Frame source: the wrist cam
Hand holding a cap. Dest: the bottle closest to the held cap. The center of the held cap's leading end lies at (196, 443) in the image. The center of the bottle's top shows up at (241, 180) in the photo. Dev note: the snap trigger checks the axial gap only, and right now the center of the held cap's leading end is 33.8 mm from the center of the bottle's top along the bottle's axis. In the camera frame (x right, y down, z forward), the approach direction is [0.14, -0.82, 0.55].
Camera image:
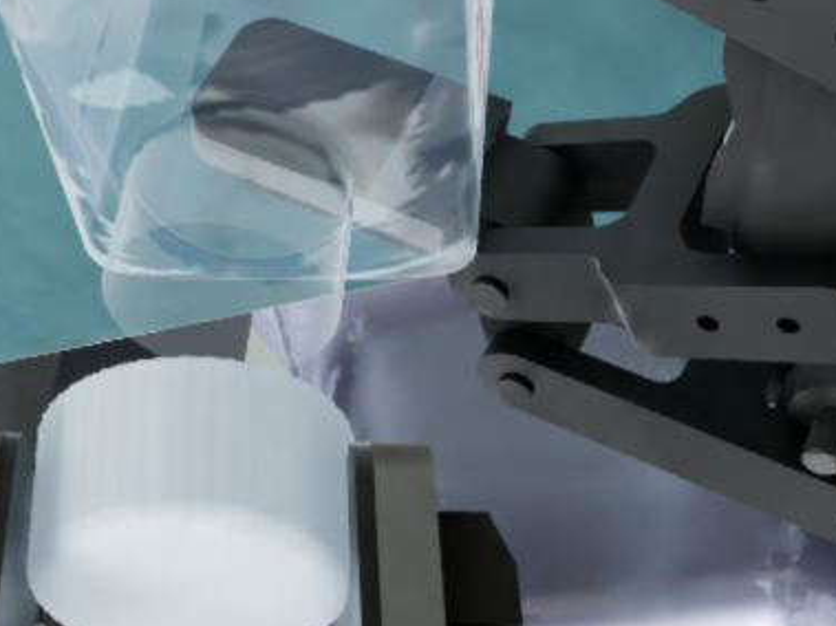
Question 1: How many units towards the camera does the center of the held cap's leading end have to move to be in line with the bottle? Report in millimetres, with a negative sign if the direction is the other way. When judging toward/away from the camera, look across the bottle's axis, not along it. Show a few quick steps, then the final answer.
Leading end at (196, 443), bottle at (241, 180)
Gap along the axis ≈ 33.8 mm
Pushed straight on, it lands at (245, 178)
Its miss has a component of 2.4 px towards the camera
Scale that way ≈ 6.52 px/mm
Offset = 2.4 / 6.52 = 0.4 mm
=> -0.4
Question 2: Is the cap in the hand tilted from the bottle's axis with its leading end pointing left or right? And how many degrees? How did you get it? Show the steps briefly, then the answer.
Leading end at (196, 443)
10 mm back along its center line: (192, 538)
If it were straight, that would be at (179, 536)
The difference has a component of 13.9 px right
At about 11.19 px/mm, that's 13.9 / 11.19 = 1.2 mm
Its rear end leans asin(1.2 / 10) = 7° that way, so its leading end points left
=> 7 degrees left
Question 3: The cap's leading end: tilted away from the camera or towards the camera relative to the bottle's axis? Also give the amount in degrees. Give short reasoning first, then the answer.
If it were straight, the cap would be seen about 57° from end-on
It's seen about 59° from end-on
Its rear end leans 59 - 57 = 2° away from the camera, so its leading end points towards the camera
=> 2 degrees towards
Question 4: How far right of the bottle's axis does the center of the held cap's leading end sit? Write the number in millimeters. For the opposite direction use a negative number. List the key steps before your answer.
Leading end at (196, 443), bottle at (241, 180)
Gap along the axis ≈ 33.8 mm
Pushed straight on, it lands at (245, 178)
Its miss has a component of 3.7 px right
Scale that way ≈ 9.49 px/mm
Offset = 3.7 / 9.49 = 0.4 mm
=> 0.4
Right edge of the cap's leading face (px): (352, 455)
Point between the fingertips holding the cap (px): (186, 550)
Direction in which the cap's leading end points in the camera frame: [0.02, -0.85, 0.53]
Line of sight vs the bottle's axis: 47 degrees
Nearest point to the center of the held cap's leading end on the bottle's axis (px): (192, 444)
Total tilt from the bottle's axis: 7 degrees
